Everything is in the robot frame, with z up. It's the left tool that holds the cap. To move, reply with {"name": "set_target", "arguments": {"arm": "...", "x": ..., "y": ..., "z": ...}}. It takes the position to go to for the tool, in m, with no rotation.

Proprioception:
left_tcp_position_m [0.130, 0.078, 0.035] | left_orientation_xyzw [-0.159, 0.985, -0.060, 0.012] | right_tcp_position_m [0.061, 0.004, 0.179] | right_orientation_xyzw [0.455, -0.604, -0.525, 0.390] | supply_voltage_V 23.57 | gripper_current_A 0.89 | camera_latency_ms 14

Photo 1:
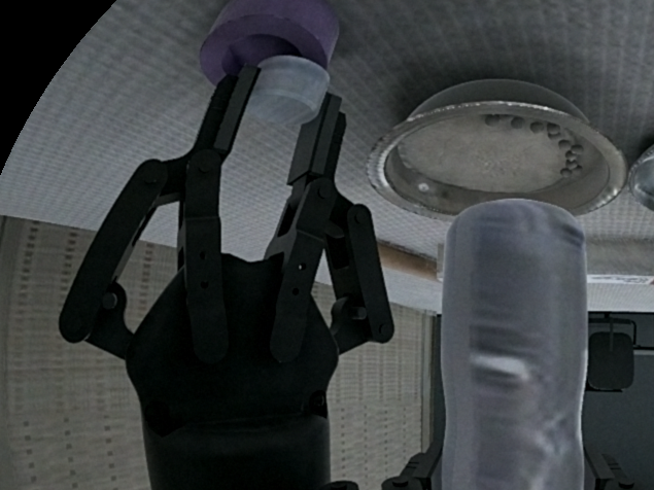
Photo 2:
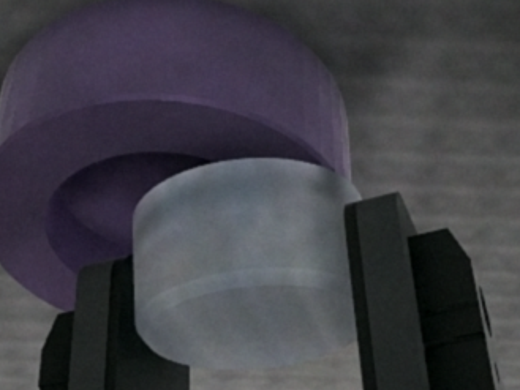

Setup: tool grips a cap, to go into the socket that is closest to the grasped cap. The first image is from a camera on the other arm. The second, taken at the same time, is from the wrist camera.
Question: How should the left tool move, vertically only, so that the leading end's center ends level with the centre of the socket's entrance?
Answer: {"name": "set_target", "arguments": {"arm": "left", "x": 0.130, "y": 0.078, "z": 0.032}}
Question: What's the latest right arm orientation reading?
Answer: [0.455, -0.604, -0.525, 0.390]
